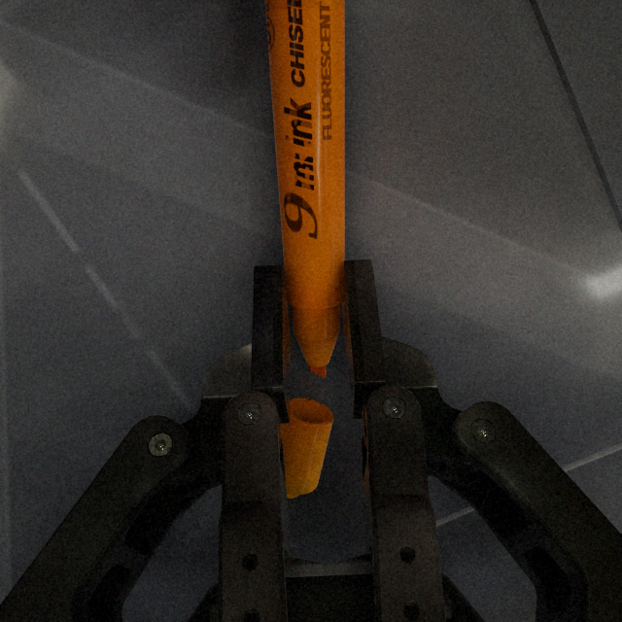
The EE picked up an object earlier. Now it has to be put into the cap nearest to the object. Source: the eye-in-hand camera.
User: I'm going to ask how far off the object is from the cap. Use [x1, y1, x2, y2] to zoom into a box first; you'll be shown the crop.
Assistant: [190, 270, 400, 480]
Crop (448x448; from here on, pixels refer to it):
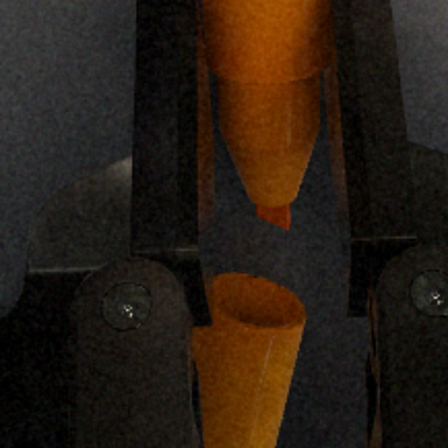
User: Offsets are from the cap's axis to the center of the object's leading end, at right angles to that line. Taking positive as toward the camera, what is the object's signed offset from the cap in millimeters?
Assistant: -1.8 mm
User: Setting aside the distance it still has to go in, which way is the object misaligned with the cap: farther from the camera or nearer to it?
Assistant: Farther
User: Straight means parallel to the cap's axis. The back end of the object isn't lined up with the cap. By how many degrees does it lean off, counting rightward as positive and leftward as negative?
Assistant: -15°
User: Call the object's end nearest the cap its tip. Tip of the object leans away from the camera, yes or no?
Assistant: Yes
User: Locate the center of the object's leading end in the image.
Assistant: (277, 226)
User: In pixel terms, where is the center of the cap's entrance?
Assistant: (254, 300)
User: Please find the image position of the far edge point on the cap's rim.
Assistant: (260, 279)
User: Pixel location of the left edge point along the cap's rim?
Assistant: (209, 287)
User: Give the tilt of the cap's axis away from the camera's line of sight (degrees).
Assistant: 61
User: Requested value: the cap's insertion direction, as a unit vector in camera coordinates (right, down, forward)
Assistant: [-0.24, 0.92, 0.31]
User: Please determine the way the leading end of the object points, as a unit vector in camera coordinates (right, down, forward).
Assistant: [0.04, 0.91, 0.41]
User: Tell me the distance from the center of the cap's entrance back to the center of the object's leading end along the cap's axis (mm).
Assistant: 11.6
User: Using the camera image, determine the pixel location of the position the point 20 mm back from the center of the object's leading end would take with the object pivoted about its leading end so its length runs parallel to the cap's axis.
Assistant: (313, 99)
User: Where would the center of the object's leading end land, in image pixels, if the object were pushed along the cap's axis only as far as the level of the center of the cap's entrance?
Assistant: (258, 295)
